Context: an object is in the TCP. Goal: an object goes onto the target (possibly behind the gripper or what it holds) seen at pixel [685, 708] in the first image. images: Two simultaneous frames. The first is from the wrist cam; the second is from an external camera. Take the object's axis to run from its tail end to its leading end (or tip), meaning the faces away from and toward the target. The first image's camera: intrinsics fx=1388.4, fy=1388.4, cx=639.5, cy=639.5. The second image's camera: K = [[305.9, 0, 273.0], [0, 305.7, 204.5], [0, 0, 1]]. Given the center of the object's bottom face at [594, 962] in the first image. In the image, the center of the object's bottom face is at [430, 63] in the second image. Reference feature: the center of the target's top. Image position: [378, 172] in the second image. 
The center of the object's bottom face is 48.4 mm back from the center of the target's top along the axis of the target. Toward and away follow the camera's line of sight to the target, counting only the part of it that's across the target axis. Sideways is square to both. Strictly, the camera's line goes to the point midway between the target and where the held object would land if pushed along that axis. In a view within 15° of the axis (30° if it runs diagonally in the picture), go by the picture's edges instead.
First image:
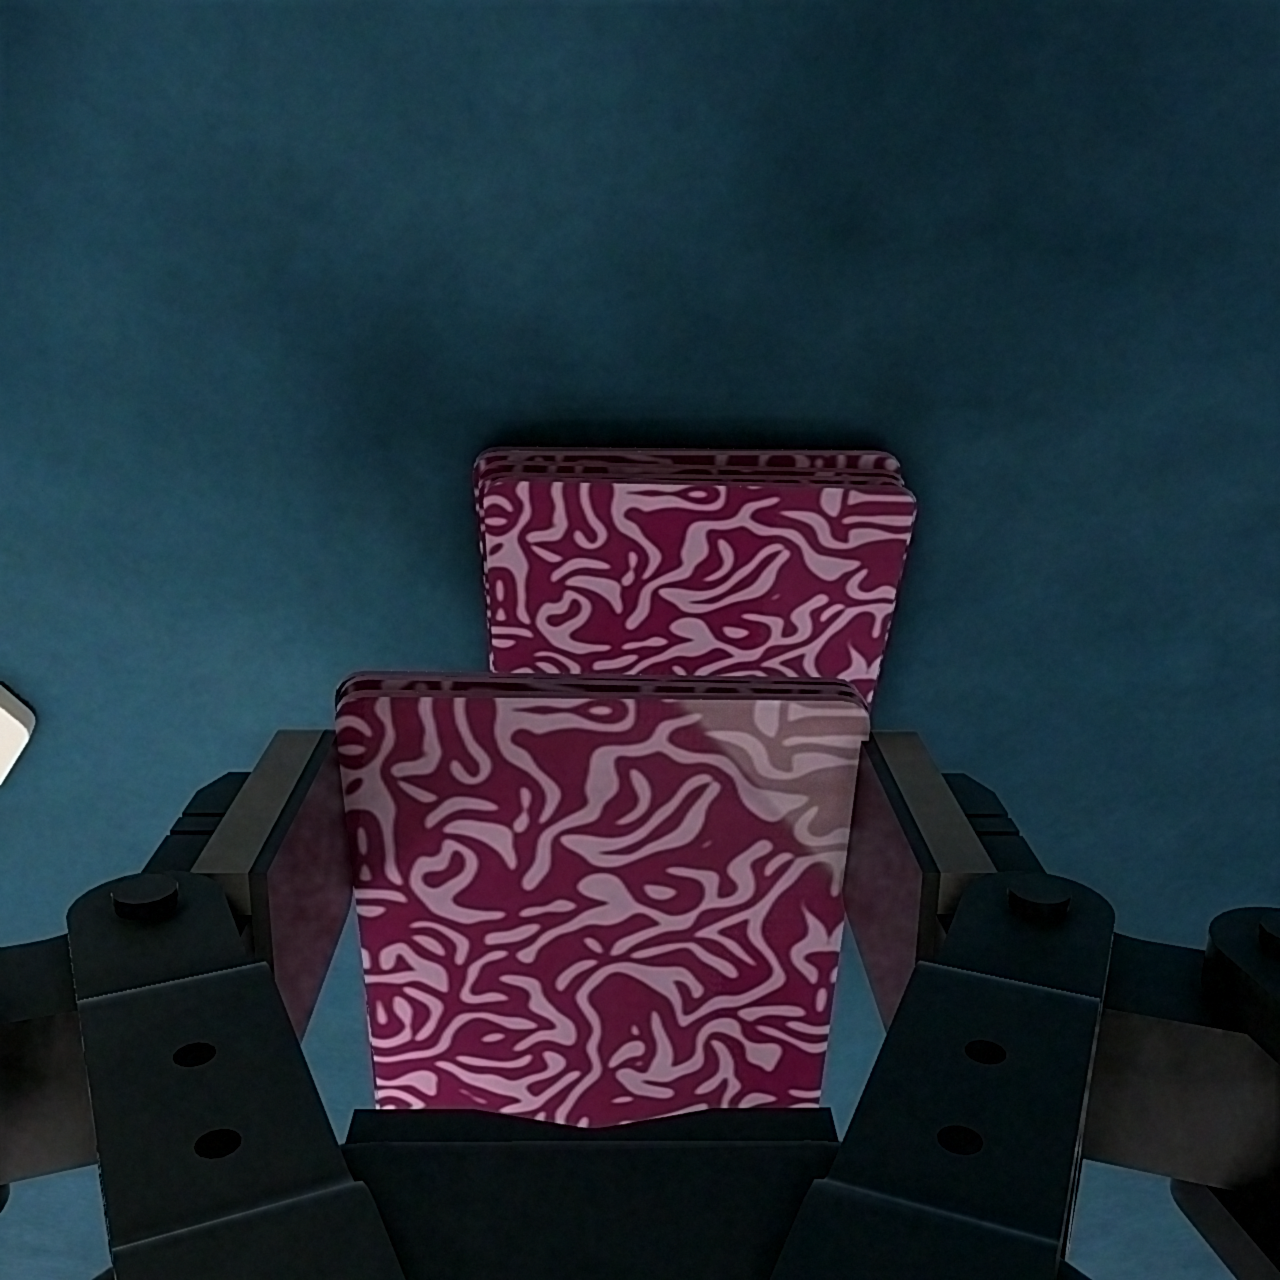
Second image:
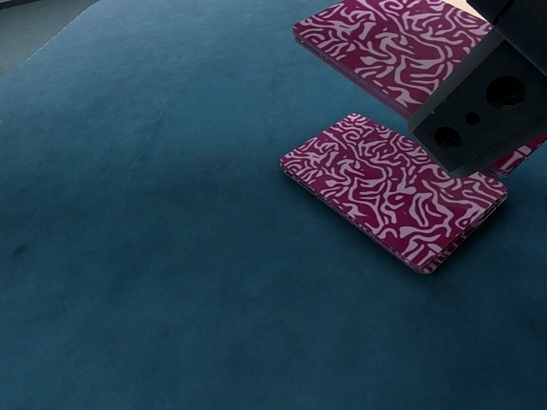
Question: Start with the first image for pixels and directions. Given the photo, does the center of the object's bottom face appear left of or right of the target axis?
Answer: left
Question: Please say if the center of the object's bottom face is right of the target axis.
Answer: no
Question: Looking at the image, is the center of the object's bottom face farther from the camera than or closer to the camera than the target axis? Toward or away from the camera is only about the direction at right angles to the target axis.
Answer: closer
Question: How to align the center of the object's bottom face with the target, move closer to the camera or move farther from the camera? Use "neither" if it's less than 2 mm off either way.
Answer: farther
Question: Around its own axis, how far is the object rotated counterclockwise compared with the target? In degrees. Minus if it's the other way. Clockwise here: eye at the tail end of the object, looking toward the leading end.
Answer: 0
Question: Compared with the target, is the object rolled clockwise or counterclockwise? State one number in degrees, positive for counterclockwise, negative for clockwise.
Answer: 0
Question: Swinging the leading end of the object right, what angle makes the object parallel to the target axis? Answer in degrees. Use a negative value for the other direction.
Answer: +1
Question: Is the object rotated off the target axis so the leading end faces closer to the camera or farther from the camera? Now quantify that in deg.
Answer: 13° farther
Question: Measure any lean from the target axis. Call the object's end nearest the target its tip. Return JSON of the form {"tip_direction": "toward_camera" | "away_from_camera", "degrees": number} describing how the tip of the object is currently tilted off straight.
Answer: {"tip_direction": "away_from_camera", "degrees": 13}
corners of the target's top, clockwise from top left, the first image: [481, 477], [926, 489], [834, 877], [504, 871]
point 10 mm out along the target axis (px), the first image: [686, 758]
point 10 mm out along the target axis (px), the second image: [380, 155]
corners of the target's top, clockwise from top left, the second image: [275, 160], [353, 111], [511, 187], [419, 271]
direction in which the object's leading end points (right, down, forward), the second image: [0.03, 0.50, 0.86]
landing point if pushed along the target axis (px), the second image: [408, 164]
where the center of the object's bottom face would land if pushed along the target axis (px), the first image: [600, 677]
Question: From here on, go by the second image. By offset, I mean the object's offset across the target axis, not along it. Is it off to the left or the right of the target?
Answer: right
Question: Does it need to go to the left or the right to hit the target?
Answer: left
